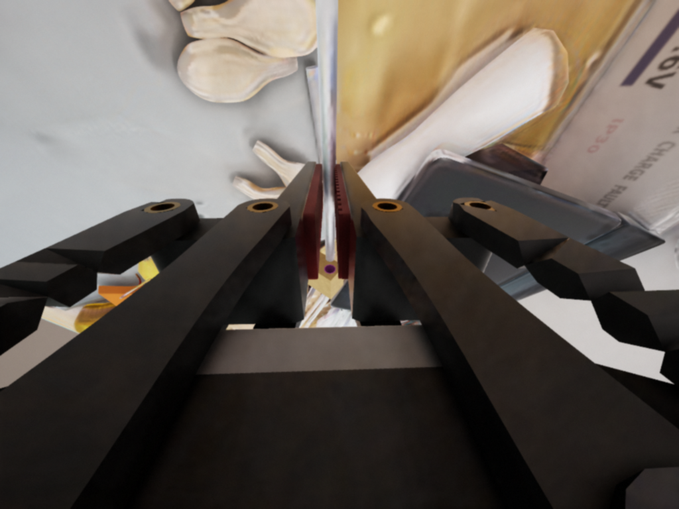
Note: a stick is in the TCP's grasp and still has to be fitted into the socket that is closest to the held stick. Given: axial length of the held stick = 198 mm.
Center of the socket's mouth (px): (329, 269)
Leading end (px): (330, 258)
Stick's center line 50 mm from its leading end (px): (329, 209)
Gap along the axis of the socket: 11.0 mm
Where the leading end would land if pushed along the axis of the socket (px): (330, 266)
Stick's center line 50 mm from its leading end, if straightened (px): (329, 205)
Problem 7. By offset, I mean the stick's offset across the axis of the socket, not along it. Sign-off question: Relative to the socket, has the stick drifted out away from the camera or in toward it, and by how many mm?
Out away from the camera, 2.3 mm
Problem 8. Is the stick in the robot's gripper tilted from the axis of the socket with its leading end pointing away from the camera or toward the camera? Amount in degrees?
Away, 4.1 degrees
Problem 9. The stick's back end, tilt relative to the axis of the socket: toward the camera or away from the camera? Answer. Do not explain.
Toward
